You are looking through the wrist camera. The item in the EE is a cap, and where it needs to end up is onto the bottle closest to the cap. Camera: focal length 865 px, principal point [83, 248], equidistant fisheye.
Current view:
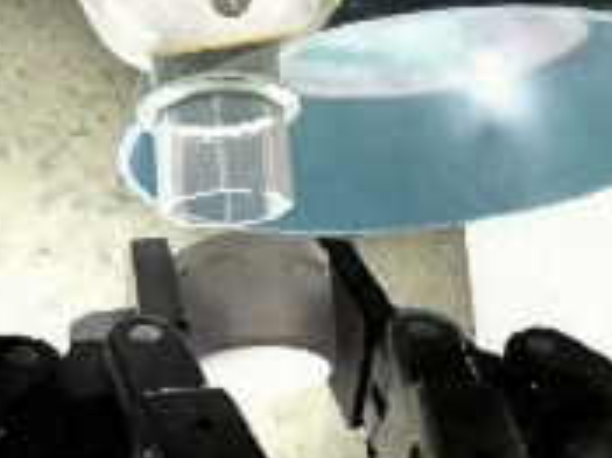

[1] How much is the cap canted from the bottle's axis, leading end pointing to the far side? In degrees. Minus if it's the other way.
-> +12
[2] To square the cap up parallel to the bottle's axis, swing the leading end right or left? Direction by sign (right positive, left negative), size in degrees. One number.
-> +1
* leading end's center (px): [246, 266]
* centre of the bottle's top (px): [226, 210]
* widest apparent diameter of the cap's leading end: 165 px
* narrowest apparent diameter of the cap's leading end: 67 px
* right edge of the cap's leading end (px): [329, 260]
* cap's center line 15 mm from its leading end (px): [252, 340]
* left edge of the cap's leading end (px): [164, 272]
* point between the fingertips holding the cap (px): [237, 282]
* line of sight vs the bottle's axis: 74°
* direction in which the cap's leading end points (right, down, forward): [0.01, -0.90, 0.43]
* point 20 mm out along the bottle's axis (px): [232, 311]
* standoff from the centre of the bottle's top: 11.5 mm
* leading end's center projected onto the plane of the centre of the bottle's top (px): [243, 209]
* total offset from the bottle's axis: 3.3 mm
